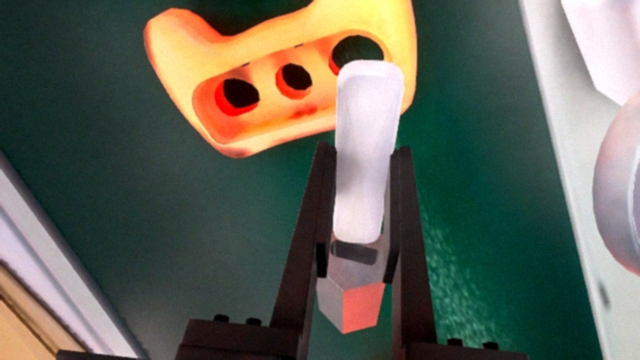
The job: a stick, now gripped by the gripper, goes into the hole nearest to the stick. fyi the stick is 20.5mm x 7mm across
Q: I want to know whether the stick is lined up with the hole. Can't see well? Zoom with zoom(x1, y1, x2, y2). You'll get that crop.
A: zoom(280, 110, 470, 300)
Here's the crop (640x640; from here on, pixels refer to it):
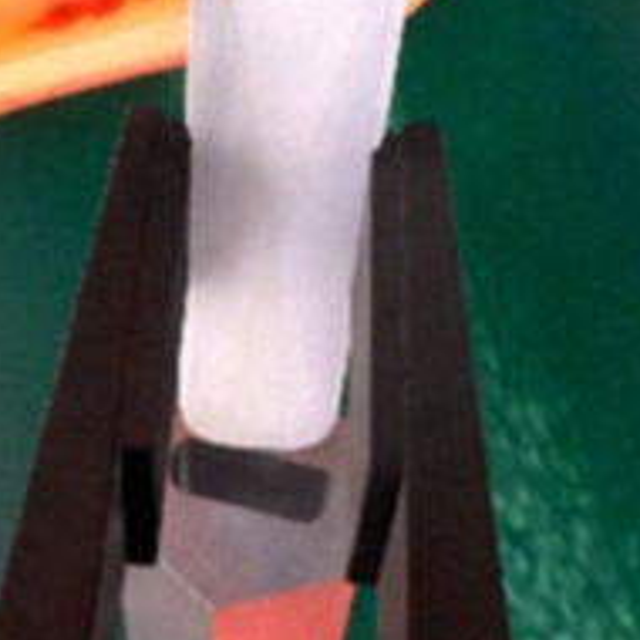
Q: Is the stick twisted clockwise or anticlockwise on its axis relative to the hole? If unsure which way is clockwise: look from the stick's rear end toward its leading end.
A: Anticlockwise
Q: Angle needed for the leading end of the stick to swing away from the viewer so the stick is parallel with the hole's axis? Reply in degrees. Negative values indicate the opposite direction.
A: 7
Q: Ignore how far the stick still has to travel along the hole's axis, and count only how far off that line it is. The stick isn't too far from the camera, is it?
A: Yes, it is.
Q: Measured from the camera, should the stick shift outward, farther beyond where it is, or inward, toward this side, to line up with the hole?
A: Inward
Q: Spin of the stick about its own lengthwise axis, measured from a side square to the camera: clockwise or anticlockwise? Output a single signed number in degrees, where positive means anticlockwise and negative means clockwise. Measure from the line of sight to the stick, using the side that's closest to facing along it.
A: 2
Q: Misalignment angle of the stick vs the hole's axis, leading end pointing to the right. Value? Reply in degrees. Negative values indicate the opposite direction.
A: -1
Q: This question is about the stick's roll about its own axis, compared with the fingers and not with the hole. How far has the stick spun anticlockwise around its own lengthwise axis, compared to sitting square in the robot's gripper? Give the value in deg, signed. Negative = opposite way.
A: 1
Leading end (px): [255, 433]
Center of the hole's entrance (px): [249, 480]
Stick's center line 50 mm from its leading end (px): [280, 160]
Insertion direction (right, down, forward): [0.04, 0.59, 0.81]
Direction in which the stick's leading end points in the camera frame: [0.01, 0.69, 0.73]
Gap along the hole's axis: 9 mm
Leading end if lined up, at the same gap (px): [250, 450]
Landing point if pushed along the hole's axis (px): [253, 463]
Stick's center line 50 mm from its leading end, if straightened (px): [269, 205]
